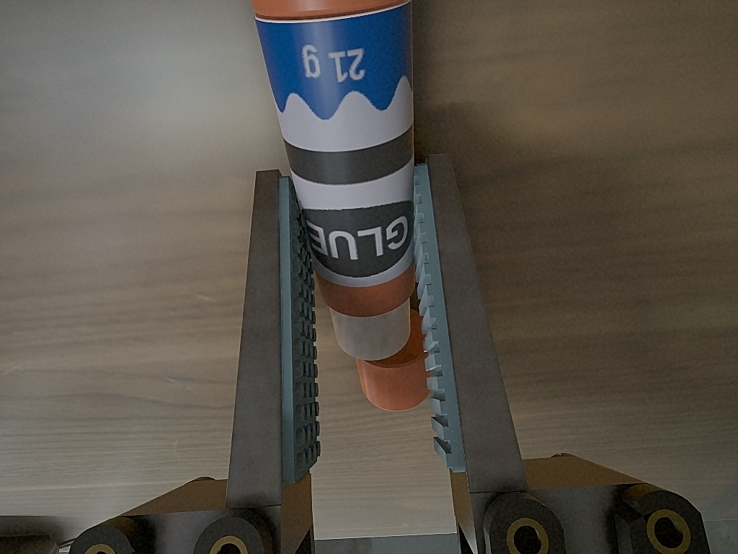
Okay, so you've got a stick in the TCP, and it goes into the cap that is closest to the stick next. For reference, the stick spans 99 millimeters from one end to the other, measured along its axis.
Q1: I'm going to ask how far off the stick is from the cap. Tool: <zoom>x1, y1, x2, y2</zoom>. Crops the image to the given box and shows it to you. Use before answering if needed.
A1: <zoom>250, 80, 650, 480</zoom>
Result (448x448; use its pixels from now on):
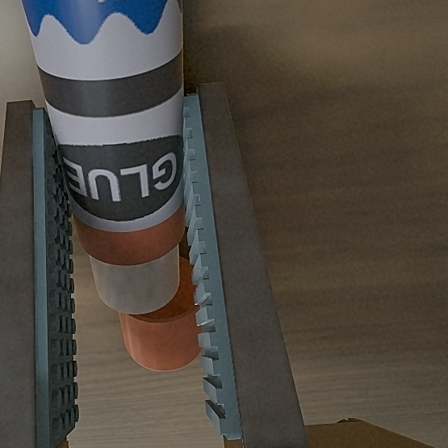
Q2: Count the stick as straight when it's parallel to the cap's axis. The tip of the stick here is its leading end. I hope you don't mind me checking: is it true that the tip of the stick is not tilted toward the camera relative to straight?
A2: Yes
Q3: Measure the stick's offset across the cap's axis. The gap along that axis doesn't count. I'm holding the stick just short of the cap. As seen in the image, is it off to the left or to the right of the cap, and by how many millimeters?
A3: To the left, 6 mm
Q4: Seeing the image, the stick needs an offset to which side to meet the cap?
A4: The right
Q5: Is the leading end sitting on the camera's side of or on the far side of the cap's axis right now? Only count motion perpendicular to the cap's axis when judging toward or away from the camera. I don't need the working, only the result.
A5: camera's side
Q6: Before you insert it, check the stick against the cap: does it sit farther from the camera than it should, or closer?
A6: Closer
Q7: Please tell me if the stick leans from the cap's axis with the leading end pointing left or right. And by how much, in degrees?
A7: left, 1 degree
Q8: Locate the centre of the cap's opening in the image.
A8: (159,285)
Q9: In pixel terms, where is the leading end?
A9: (137,280)
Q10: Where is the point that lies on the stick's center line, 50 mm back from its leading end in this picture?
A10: (117,115)
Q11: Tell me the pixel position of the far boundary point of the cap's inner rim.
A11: (155,256)
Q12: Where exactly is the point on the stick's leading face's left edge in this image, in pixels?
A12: (96,284)
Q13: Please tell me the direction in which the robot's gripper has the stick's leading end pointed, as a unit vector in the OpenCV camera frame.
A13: [0.09, 0.74, 0.66]
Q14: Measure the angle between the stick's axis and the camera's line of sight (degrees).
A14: 41 degrees
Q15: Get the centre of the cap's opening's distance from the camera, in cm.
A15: 12.8 cm
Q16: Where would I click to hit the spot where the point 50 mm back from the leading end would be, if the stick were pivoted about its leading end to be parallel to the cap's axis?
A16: (114,112)
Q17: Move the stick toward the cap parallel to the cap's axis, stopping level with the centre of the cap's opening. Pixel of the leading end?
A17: (139,294)
